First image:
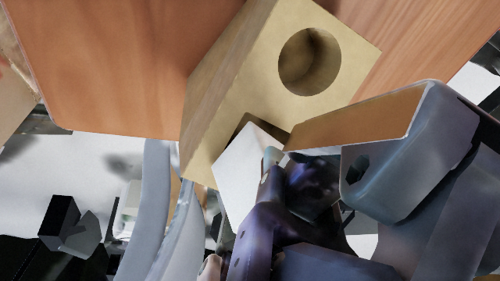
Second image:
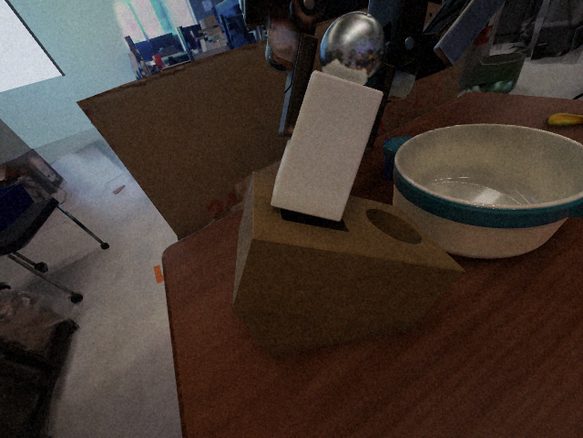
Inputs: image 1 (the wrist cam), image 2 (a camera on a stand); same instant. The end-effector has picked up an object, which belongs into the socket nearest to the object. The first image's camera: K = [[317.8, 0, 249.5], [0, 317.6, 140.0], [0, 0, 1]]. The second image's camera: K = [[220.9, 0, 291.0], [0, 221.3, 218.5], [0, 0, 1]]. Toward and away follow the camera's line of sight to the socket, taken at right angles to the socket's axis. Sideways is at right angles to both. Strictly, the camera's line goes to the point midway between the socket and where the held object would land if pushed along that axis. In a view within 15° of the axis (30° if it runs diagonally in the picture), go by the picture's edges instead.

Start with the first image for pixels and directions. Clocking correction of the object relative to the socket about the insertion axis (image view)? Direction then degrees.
CCW 9 deg
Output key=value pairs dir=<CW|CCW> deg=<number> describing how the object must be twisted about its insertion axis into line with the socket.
dir=CCW deg=9
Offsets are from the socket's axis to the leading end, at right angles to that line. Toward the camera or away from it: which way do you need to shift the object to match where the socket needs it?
Toward
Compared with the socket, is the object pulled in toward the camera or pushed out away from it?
Pushed out
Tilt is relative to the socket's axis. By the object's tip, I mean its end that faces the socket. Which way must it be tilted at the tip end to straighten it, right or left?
left
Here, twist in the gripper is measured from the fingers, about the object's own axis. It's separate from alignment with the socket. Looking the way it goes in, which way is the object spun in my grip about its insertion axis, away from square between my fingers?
Clockwise
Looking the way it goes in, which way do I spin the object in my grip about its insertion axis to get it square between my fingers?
Counterclockwise
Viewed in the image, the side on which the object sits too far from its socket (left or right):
Left
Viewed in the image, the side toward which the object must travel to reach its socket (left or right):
Right
